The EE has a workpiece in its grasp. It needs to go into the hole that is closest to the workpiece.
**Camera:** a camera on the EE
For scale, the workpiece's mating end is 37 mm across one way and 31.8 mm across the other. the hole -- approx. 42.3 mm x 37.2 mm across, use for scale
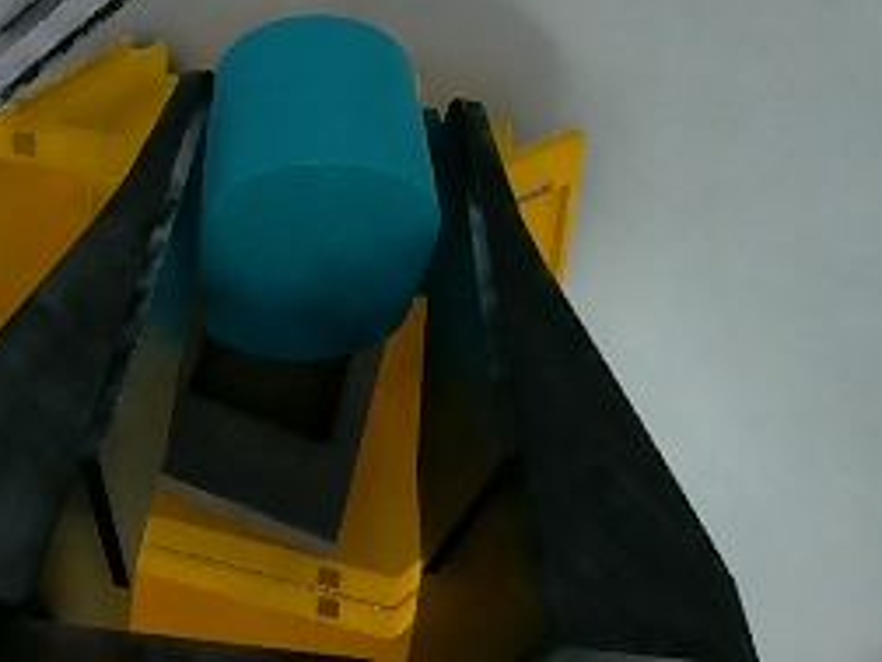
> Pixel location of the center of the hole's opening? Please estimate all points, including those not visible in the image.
(275, 347)
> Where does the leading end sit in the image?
(295, 284)
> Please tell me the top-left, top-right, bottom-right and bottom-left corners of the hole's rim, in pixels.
(231, 263), (364, 310), (327, 445), (178, 387)
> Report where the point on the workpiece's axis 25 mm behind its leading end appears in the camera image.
(306, 218)
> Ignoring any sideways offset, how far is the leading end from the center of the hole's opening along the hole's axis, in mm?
Hard to tell from this far: probably 44 to 69 mm. A closer look would help.
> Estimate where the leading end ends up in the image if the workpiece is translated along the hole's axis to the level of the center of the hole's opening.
(279, 387)
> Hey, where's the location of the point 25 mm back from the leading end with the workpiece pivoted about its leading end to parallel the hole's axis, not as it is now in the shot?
(303, 227)
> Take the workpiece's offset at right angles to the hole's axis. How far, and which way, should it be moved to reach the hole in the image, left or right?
3 mm left
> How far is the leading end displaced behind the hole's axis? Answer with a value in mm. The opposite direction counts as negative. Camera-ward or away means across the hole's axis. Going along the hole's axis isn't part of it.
-10
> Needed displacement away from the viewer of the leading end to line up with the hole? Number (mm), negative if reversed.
10
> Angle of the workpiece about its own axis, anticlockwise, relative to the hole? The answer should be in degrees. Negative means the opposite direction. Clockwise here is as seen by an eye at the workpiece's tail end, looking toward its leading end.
19
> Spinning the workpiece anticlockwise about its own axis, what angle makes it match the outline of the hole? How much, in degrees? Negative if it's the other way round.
-19
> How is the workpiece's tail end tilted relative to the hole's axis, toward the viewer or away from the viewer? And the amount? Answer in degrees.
4 degrees away
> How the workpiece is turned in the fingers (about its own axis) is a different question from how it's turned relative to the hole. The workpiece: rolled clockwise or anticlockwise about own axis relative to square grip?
anticlockwise
